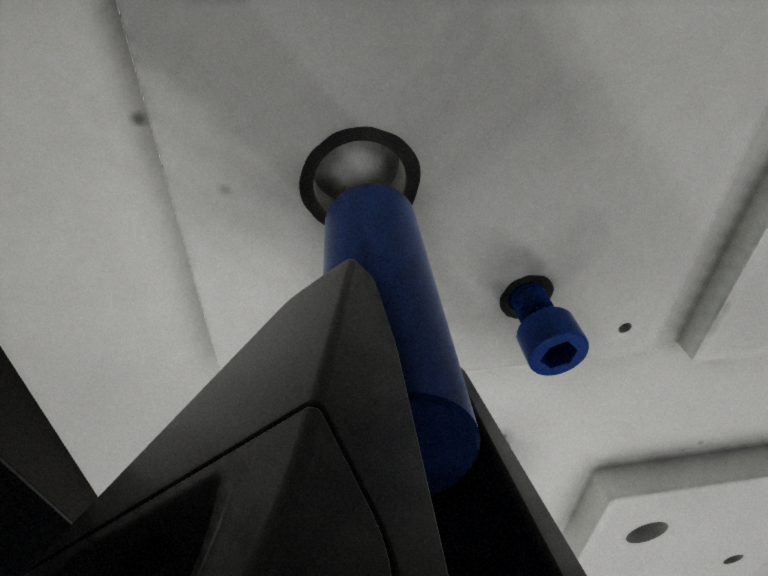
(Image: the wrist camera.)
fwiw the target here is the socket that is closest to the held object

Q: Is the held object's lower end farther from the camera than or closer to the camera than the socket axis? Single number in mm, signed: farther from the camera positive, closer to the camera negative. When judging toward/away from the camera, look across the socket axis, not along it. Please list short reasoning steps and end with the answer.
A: Leading end at (370, 224), socket at (360, 184)
Gap along the axis ≈ 8.6 mm
Pushed straight in, it lands at (364, 199)
Its miss has a component of 15.3 px farther from the camera
Scale that way ≈ 4.75 px/mm
Offset = 15.3 / 4.75 = 3.2 mm
Answer: 3.2

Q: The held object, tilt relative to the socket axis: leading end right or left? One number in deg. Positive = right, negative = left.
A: 3

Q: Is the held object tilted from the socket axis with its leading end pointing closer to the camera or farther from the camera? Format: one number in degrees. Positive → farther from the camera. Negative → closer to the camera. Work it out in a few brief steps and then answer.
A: Leading end at (370, 224)
20 mm back along its center line: (378, 288)
If it were straight, that would be at (389, 299)
The difference has a component of 12.5 px closer to the camera
At about 5.19 px/mm, that's 12.5 / 5.19 = 2.4 mm
Its rear end leans asin(2.4 / 20) = 7° that way, so its leading end points farther from the camera
Answer: 7

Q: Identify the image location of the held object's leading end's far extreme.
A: (379, 263)

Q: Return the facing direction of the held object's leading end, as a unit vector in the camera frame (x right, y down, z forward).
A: [-0.08, -0.55, 0.83]

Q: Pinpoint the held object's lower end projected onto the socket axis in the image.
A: (366, 209)
